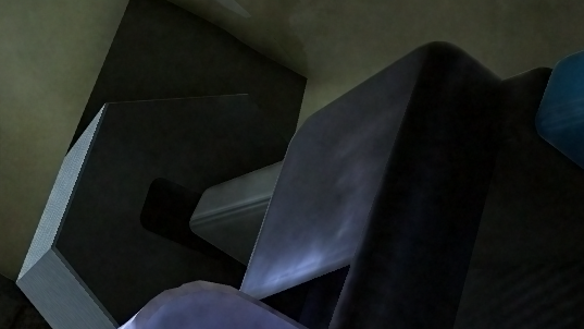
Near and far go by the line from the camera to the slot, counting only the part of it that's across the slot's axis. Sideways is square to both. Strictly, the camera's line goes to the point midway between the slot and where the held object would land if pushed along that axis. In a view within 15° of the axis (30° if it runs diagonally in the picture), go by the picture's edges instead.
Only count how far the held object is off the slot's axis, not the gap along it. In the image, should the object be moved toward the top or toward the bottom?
Top
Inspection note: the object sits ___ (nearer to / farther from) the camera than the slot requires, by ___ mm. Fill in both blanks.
Farther from, 3.1 mm
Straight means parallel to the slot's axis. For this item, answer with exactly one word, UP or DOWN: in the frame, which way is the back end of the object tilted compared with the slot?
DOWN
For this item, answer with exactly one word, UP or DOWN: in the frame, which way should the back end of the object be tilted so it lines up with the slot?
UP
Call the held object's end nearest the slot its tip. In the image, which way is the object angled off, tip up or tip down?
Tip up
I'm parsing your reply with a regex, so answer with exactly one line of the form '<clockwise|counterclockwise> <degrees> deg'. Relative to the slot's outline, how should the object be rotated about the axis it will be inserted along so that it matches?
counterclockwise 7 deg
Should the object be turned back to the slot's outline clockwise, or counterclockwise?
counterclockwise
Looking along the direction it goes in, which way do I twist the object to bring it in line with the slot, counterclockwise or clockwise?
Twist it 7° counterclockwise.
